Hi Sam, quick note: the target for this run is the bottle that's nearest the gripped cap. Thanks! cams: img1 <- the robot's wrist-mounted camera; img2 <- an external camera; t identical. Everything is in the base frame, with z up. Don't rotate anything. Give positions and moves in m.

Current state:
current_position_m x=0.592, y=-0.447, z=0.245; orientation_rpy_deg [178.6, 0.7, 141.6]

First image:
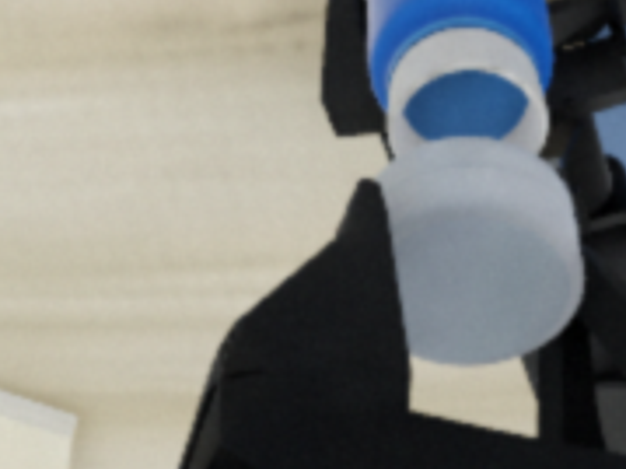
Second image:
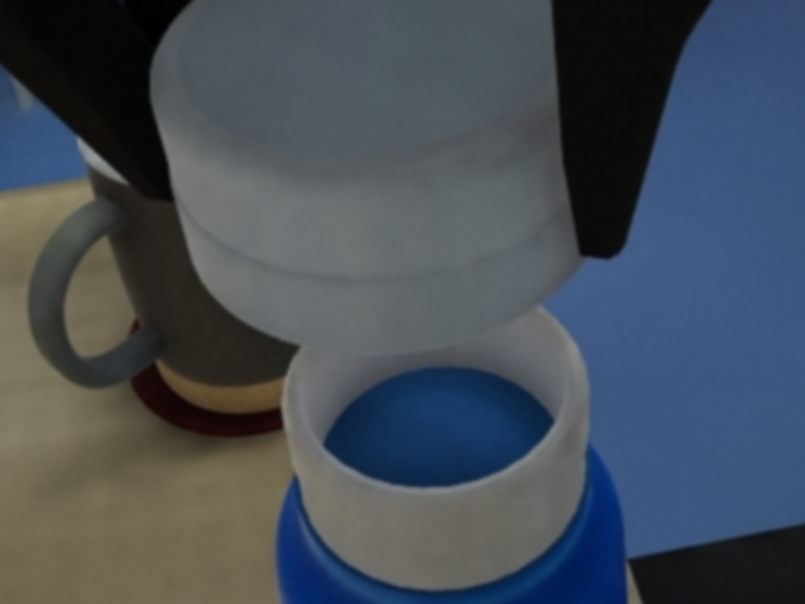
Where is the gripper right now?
x=0.592, y=-0.447, z=0.245
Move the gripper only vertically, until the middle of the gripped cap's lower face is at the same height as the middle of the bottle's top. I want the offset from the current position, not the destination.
x=0.000, y=0.000, z=-0.029
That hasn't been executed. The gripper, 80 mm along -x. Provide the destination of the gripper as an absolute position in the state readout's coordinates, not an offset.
x=0.512, y=-0.447, z=0.245
